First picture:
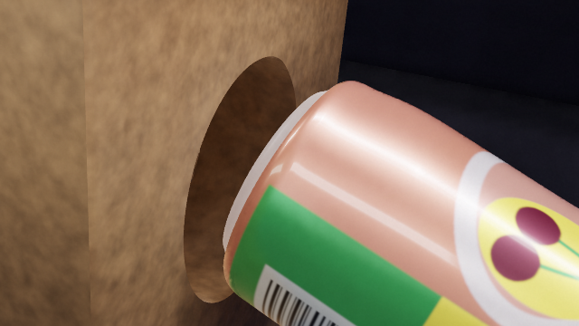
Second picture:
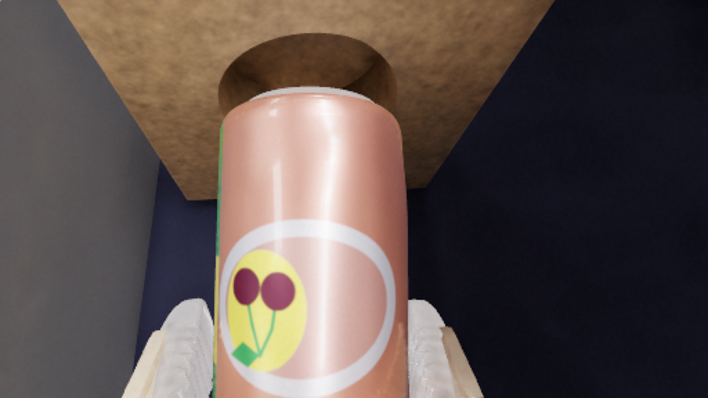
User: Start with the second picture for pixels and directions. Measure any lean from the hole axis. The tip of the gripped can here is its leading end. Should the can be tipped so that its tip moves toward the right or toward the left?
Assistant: Its tip should move toward the left.

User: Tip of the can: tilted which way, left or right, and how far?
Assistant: 5° to the right

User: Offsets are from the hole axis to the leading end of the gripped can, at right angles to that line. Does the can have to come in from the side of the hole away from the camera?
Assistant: No

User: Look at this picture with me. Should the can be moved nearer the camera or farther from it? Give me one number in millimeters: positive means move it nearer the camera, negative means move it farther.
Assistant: -4.6 mm

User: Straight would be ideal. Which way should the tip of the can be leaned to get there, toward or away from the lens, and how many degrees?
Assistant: Away from the lens, 17°

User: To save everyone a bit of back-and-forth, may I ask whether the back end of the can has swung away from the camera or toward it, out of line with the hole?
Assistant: Away

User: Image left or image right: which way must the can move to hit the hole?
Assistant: Image left

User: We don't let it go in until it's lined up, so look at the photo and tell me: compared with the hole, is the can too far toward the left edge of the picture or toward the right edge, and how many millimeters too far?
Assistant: Toward the right edge, 0.7 mm
